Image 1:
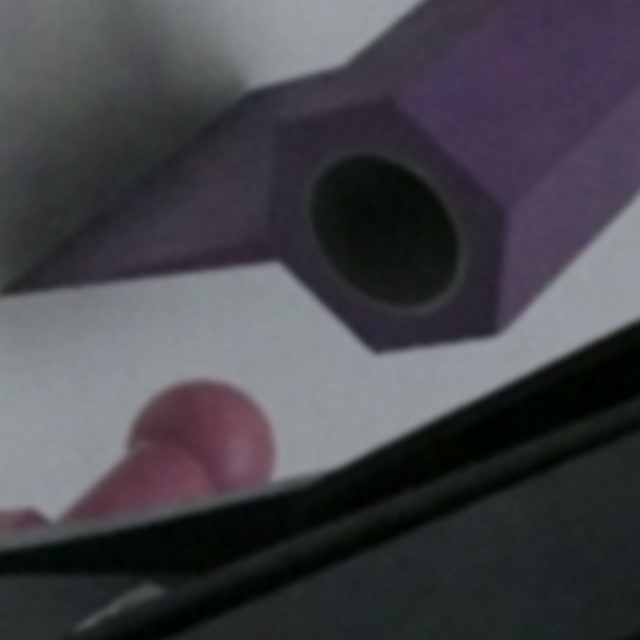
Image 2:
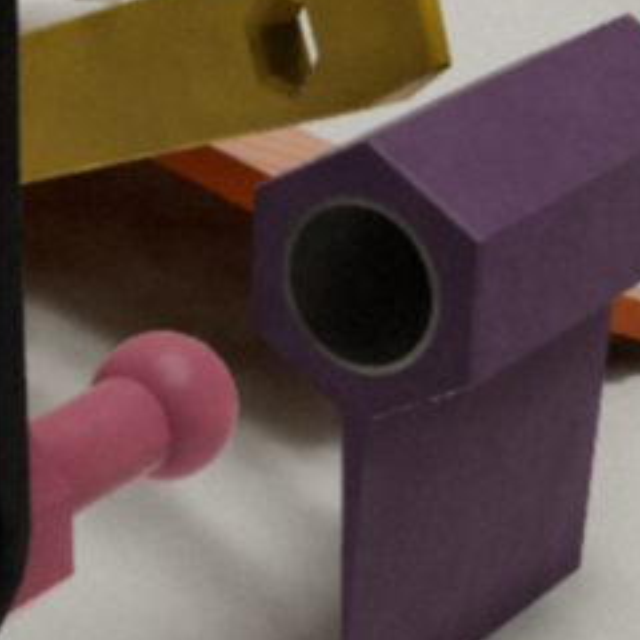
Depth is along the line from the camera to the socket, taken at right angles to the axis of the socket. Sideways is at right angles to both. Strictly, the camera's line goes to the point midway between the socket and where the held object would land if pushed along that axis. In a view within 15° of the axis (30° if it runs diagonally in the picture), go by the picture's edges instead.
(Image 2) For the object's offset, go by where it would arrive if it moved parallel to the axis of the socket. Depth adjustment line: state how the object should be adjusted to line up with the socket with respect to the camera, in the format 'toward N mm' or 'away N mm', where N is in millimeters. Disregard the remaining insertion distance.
away 2 mm
